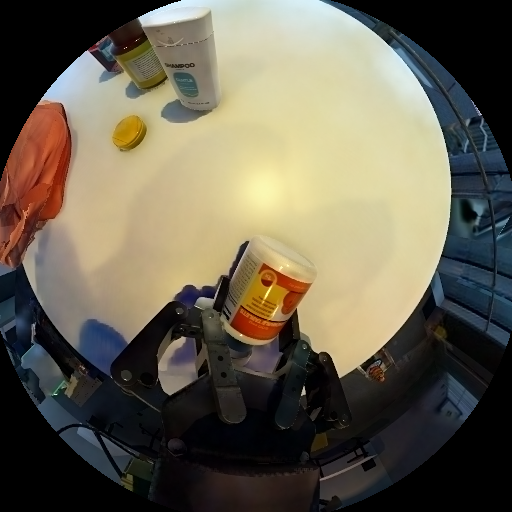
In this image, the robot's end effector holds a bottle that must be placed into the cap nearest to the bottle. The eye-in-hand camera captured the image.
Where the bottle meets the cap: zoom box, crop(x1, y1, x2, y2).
crop(130, 210, 360, 440)
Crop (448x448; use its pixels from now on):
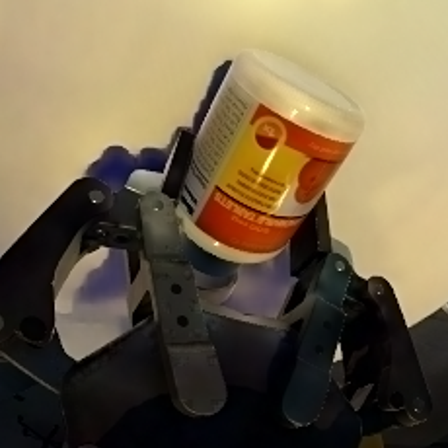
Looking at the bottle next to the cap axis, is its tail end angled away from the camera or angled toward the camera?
Toward
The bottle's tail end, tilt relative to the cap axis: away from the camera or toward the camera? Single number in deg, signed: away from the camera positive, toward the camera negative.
-6
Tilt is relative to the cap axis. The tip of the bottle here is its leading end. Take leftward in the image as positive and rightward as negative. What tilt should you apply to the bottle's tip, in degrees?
-8°
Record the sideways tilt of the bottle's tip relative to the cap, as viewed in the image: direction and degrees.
Left, 8°
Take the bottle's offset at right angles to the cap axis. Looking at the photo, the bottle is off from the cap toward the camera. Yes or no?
Yes
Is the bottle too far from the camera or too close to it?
Too close to the camera, by 10 mm.
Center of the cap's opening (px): [202, 264]
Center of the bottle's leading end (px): [208, 248]
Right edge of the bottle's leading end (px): [241, 264]
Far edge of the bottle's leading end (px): [216, 229]
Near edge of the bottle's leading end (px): [199, 271]
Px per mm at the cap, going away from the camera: 1.1
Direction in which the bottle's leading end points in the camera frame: [-0.44, 0.86, 0.26]
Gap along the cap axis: 1.8 cm
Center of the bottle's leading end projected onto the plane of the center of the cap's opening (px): [198, 275]
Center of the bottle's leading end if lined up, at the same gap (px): [212, 238]
